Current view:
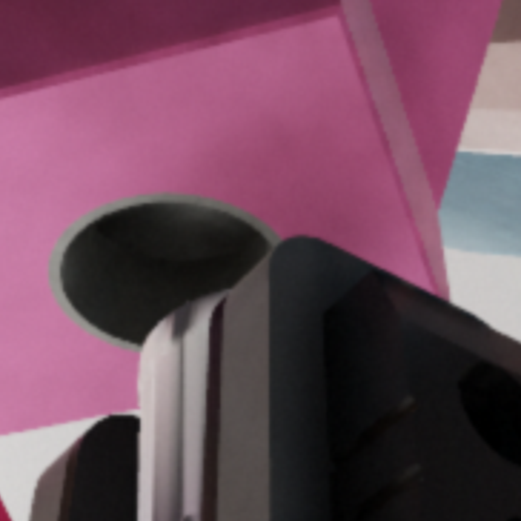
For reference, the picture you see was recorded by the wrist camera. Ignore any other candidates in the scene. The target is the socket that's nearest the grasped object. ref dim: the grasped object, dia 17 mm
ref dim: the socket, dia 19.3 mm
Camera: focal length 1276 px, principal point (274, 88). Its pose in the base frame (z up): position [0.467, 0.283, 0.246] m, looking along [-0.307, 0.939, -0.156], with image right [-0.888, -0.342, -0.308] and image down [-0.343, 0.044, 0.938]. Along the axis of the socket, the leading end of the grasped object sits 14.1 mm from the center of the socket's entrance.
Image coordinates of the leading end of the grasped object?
(253, 368)
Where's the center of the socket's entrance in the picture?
(172, 279)
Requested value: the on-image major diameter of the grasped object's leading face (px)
227 px
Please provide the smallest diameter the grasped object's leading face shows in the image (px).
153 px
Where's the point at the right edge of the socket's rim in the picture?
(284, 283)
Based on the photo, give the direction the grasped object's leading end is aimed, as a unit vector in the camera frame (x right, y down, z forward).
[-0.03, -0.59, 0.81]
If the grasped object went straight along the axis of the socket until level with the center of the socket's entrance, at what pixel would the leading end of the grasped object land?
(254, 229)
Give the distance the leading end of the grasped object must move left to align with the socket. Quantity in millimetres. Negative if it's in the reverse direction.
6.8
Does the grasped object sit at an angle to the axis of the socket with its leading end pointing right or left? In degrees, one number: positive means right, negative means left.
-1
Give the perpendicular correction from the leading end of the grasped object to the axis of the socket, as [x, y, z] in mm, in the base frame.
[3.4, 6.4, 6.1]
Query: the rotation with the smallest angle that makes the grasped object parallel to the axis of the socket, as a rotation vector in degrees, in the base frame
[-5, -1, -1]
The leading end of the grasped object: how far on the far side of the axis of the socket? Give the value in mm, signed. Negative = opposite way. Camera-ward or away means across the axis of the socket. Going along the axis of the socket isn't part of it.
-6.7
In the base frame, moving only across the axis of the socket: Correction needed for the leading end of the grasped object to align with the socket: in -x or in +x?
+x
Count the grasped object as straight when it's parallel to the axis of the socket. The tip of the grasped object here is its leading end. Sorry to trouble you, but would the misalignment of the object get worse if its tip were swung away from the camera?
Yes
